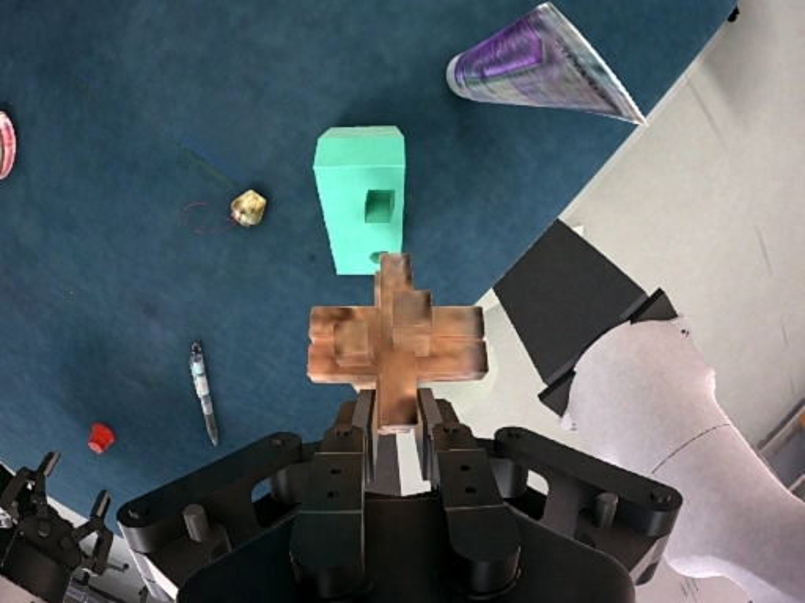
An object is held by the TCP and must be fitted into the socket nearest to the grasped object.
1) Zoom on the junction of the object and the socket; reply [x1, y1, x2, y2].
[150, 110, 530, 490]
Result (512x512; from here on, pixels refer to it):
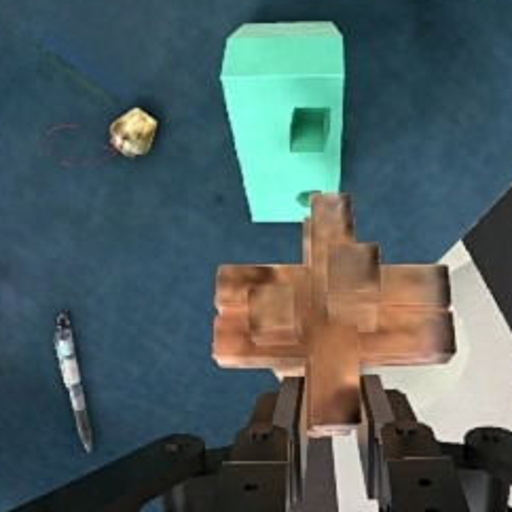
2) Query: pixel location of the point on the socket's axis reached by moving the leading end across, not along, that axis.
[308, 228]
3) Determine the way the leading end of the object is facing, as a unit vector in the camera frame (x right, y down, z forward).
[-0.02, -0.90, 0.44]
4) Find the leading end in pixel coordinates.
[326, 214]
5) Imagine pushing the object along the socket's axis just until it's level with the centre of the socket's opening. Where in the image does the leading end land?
[326, 115]
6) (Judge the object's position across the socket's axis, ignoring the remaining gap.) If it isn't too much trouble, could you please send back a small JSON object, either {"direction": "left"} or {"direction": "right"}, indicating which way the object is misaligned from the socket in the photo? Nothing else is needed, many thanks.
{"direction": "right"}
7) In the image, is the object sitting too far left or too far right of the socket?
Right
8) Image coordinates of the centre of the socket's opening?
[309, 131]
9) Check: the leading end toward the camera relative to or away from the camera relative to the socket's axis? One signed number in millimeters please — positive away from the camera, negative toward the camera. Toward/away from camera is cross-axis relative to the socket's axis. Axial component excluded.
-10
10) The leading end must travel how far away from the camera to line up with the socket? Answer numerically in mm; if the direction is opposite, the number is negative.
10
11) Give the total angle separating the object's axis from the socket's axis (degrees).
1
